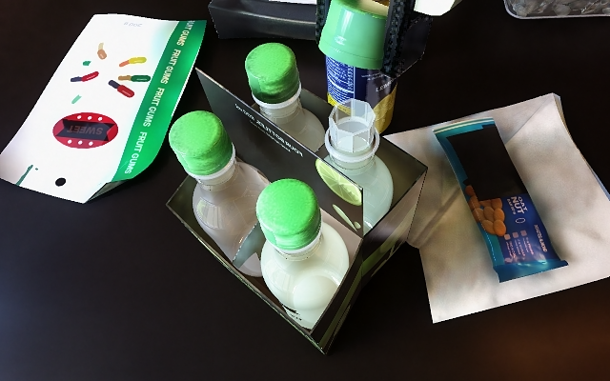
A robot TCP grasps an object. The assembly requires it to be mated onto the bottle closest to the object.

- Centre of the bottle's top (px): (352, 116)
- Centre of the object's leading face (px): (352, 54)
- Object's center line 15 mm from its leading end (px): (365, 12)
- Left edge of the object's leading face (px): (318, 45)
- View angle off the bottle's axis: 37.1°
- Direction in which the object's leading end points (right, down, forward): [-0.23, 0.78, 0.58]
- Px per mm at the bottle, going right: 2.3
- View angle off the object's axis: 73.8°
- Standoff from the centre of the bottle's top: 36.4 mm
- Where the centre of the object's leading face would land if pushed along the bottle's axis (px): (352, 115)
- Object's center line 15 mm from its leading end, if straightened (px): (352, 21)

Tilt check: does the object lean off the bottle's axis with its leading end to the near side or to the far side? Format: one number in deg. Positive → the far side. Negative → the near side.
-28.1

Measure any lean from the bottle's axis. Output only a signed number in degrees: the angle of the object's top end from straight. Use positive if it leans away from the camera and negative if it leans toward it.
28.1

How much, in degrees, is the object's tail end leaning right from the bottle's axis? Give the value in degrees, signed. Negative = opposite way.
16.6
